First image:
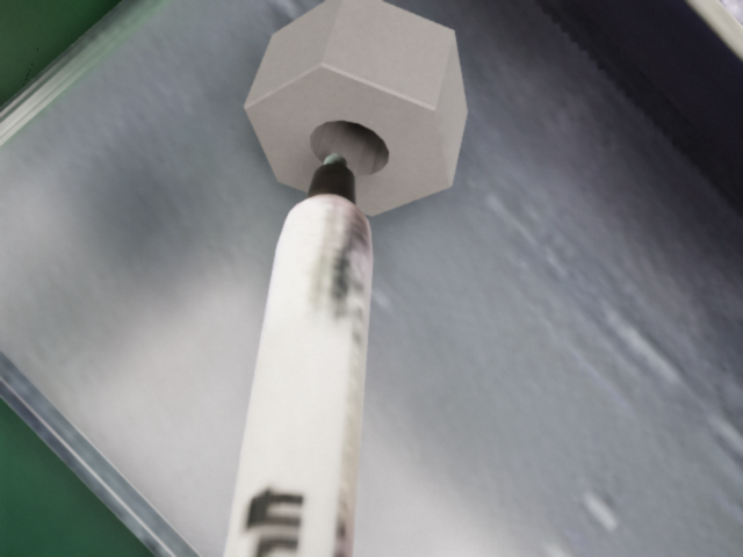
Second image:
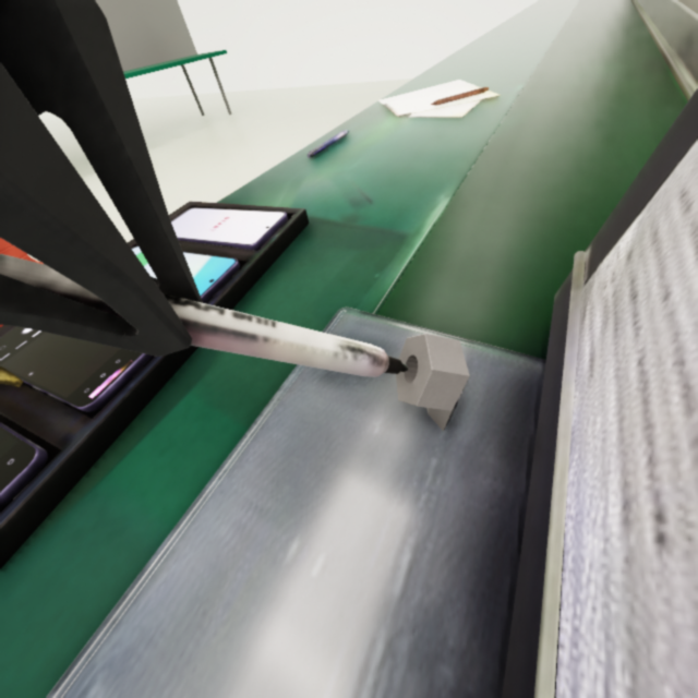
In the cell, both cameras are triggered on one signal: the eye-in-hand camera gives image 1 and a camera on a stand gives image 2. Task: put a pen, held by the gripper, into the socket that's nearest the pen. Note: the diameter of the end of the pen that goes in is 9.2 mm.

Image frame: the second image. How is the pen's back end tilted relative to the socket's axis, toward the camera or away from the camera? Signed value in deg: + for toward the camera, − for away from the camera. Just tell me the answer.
13

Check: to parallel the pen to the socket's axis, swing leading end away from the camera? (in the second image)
No

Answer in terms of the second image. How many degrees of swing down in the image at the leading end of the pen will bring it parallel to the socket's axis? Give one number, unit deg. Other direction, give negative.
-2

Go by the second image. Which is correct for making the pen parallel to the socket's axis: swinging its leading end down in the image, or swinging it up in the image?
Up

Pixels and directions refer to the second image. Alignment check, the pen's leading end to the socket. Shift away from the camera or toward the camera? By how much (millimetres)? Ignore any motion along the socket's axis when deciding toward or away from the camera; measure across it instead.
Toward, 3.1 mm

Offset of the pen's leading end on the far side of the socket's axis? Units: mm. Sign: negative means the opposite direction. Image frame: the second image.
3.1
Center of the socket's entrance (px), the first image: [349, 149]
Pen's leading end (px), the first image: [336, 156]
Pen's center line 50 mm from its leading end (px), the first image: [310, 374]
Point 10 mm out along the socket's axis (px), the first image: [336, 190]
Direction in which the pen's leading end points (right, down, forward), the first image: [0.05, -0.74, 0.67]
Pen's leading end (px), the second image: [407, 368]
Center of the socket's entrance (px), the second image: [410, 369]
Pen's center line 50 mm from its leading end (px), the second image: [321, 350]
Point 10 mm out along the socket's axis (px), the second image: [393, 366]
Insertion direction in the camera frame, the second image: [0.96, 0.17, 0.22]
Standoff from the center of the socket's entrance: 0.6 mm
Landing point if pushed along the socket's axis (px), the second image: [408, 368]
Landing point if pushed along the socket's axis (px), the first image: [337, 154]

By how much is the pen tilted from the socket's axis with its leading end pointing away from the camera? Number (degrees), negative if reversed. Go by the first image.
12

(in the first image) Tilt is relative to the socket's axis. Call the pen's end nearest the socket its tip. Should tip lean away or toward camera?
toward
